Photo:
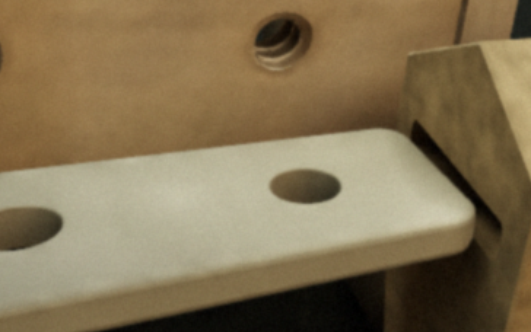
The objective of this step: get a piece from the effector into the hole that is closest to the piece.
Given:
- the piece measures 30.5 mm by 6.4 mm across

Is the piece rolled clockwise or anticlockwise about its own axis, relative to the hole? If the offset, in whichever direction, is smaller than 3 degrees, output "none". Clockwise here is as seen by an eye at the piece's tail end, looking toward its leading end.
Anticlockwise

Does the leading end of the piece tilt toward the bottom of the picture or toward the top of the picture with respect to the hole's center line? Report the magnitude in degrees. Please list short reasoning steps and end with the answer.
Leading end at (438, 183)
50 mm back along its center line: (84, 240)
If it were straight, that would be at (83, 238)
The difference has a component of 2.5 px toward the bottom of the picture
At about 8.09 px/mm, that's 2.5 / 8.09 = 0.3 mm
Its tail end leans asin(0.3 / 50) = 0° that way
Final answer: 0 degrees

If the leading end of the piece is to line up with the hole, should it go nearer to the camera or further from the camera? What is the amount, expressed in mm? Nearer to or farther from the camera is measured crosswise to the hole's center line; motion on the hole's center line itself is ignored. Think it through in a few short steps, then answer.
Leading end at (438, 183), hole at (451, 185)
Gap along the axis ≈ 1.4 mm
Pushed straight in, it lands at (446, 182)
Its miss has a component of 4.4 px further from the camera
Scale that way ≈ 2.88 px/mm
Offset = 4.4 / 2.88 = 1.5 mm
Final answer: 1.5 mm nearer
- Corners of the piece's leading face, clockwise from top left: (403, 127), (484, 209), (478, 247), (399, 161)
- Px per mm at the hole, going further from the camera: 2.9
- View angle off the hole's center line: 63 degrees
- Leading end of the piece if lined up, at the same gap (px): (443, 186)
